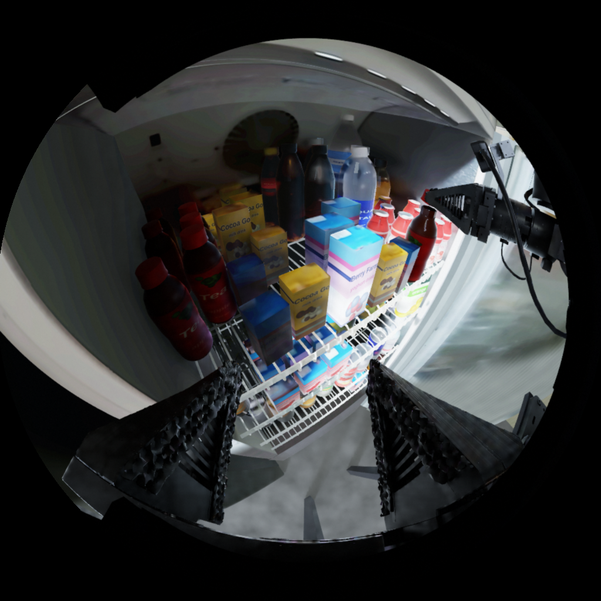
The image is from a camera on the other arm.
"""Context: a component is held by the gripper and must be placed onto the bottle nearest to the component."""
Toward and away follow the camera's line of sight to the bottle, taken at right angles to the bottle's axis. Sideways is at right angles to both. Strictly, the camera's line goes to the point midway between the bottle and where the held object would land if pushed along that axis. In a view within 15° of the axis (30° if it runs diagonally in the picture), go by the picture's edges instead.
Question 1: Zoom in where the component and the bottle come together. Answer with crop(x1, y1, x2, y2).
crop(380, 160, 480, 260)
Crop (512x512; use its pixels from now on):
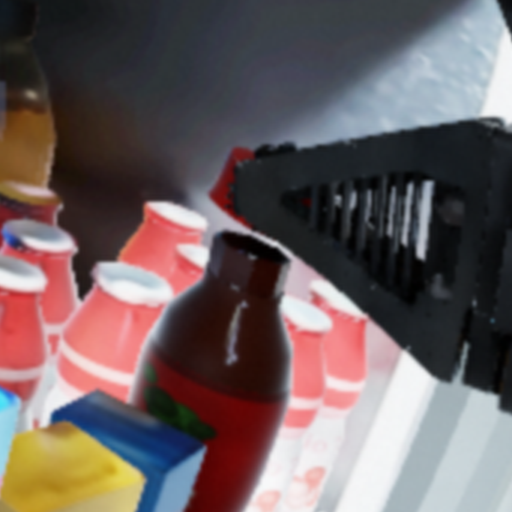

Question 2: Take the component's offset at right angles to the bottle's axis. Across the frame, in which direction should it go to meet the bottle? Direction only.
right

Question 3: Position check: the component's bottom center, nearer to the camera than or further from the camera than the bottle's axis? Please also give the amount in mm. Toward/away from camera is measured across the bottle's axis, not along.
Hard to tell from this view: probably between 9.0 mm nearer and 6.0 mm further. I'd look again from closer, or from another side.

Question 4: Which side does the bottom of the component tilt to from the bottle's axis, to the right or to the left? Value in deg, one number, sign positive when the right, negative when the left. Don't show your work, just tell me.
-10.3
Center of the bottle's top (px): (252, 246)
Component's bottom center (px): (253, 215)
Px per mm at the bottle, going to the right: 3.3
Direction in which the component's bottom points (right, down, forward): [-0.11, 0.59, 0.80]
